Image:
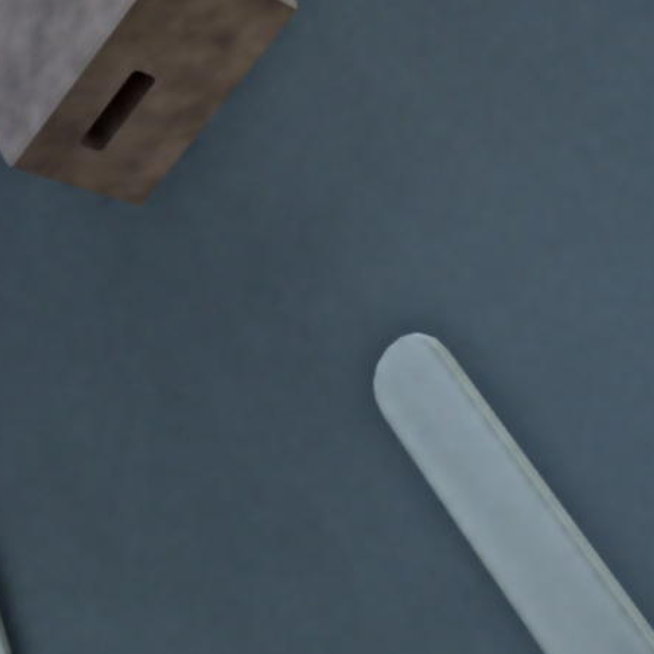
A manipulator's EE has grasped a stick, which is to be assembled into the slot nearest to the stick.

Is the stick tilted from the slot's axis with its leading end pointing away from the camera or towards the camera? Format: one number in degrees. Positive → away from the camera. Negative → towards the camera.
-1

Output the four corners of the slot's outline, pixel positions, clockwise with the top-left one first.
(134, 68), (157, 78), (101, 152), (77, 144)

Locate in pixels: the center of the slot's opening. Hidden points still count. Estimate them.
(117, 111)

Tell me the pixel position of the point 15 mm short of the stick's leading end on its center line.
(514, 524)

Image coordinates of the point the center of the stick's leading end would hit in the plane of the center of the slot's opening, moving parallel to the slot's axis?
(209, 87)

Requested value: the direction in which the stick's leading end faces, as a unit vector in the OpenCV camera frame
[-0.53, -0.72, 0.45]

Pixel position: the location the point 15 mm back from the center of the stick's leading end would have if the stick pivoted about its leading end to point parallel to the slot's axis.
(512, 524)

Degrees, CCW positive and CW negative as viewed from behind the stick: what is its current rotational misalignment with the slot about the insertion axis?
8°

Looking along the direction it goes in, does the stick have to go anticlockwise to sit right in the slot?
No

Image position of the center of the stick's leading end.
(391, 349)

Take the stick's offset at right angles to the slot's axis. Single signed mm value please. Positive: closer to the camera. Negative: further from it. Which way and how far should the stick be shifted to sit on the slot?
3.1

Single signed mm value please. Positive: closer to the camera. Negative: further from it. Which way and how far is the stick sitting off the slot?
-3.1

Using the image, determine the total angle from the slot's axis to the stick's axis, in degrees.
1
